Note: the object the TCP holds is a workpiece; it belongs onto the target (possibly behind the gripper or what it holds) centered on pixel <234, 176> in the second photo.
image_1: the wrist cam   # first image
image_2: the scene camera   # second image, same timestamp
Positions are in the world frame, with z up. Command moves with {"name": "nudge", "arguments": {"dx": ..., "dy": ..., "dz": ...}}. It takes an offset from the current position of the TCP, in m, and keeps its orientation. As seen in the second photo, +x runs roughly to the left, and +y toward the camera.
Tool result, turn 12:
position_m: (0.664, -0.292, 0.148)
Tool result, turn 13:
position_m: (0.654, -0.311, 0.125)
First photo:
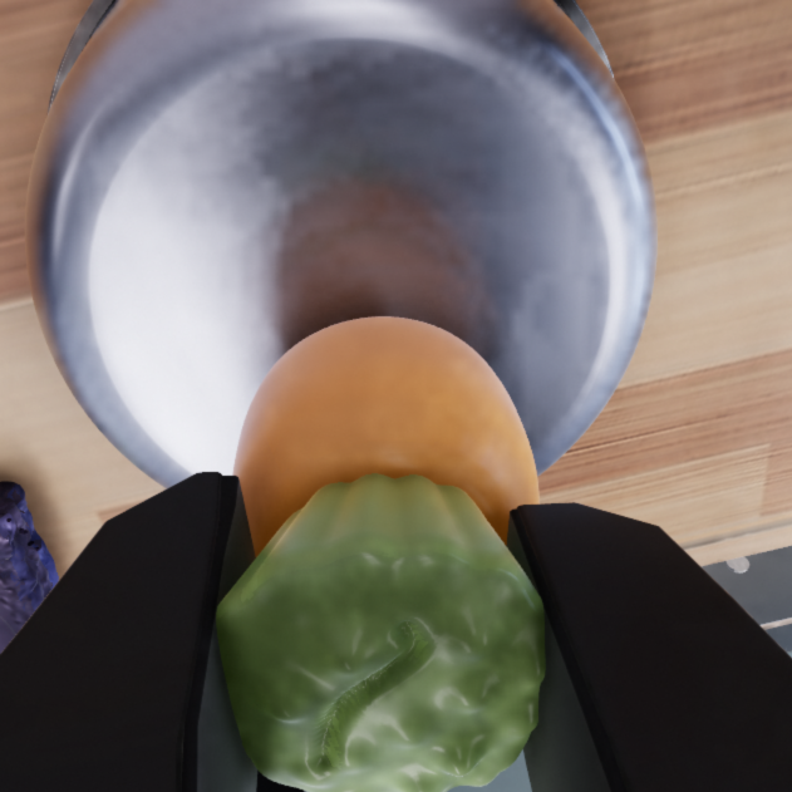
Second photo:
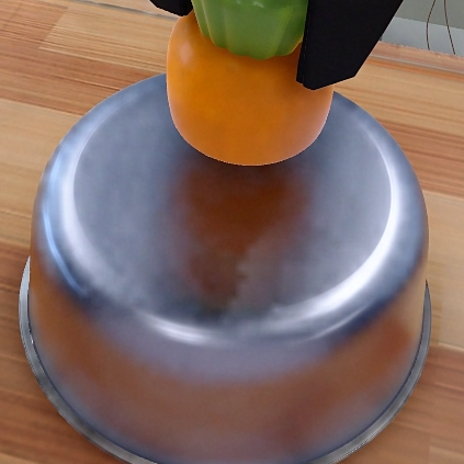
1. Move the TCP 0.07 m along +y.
{"name": "nudge", "arguments": {"dx": 0.000, "dy": 0.070, "dz": 0.000}}

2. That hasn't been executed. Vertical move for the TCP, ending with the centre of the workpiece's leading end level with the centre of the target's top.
{"name": "nudge", "arguments": {"dx": 0.000, "dy": 0.000, "dz": -0.013}}
